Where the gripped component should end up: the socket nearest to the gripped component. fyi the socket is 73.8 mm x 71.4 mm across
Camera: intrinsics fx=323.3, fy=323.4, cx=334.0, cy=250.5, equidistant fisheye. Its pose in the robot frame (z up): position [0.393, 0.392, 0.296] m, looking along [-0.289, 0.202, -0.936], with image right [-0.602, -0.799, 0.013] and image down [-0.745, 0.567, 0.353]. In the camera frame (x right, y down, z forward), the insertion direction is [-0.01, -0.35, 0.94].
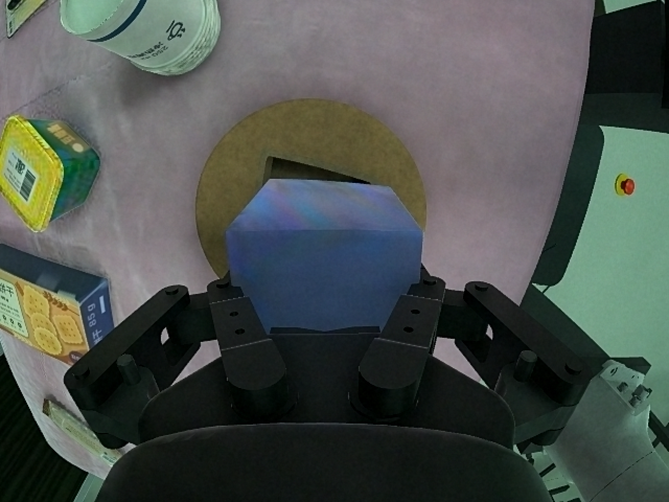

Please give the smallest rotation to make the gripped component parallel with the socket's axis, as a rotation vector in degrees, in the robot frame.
[1, 1, 0]

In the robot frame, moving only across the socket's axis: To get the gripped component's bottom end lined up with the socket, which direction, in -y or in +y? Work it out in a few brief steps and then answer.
Move right ≈ -14.2 mm, along [-0.70, -0.71, 0.00]
Move away from the camera ≈ -2.0 mm, along [-0.71, 0.70, 0.00]
y: -14.2 × -0.71 + -2.0 × 0.7 = 8.7 mm
Final answer: +y

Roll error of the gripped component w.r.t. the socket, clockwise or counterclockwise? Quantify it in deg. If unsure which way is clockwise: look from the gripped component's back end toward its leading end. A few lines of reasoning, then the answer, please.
Across its leading end, its midline runs from (269, 240) to (388, 244)
Matched to the socket, that would run from (270, 228) to (385, 255)
So it's rolled about 11° counterclockwise
Final answer: 11 degrees counterclockwise

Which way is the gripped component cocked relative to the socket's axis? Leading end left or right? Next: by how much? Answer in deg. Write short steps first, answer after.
Leading end at (329, 242)
50 mm back along its center line: (328, 281)
If it were straight, that would be at (328, 279)
The difference has a component of 0.4 px right
At about 2.31 px/mm, that's 0.4 / 2.31 = 0.2 mm
Its back end leans asin(0.2 / 50) = 0° that way
Final answer: 0 degrees

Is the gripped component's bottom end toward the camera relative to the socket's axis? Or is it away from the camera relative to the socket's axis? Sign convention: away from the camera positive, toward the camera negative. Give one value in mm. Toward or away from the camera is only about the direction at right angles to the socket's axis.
+2.0

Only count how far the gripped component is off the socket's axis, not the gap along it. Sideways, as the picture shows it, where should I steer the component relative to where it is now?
Further left

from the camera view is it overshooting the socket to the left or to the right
to the right

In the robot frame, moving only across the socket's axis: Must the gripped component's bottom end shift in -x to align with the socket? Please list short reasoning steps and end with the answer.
Move right ≈ -14.2 mm, along [-0.70, -0.71, 0.00]
Move away from the camera ≈ -2.0 mm, along [-0.71, 0.70, 0.00]
x: -14.2 × -0.7 + -2.0 × -0.71 = 11.4 mm
Final answer: No

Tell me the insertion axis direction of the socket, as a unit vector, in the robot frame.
[0.00, 0.00, -1.00]

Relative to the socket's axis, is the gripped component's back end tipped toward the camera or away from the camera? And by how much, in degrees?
1 degree away
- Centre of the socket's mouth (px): (308, 221)
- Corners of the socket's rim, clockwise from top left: (267, 155), (374, 180), (346, 281), (248, 259)
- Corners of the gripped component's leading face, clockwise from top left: (268, 178), (394, 183), (381, 297), (271, 294)
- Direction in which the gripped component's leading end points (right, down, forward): [-0.01, -0.37, 0.93]

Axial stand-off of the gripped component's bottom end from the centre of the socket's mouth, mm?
Unclear from this far: about 13 to 36 mm. A closer look would help.
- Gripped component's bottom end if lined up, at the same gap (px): (304, 235)
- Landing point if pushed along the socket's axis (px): (329, 226)
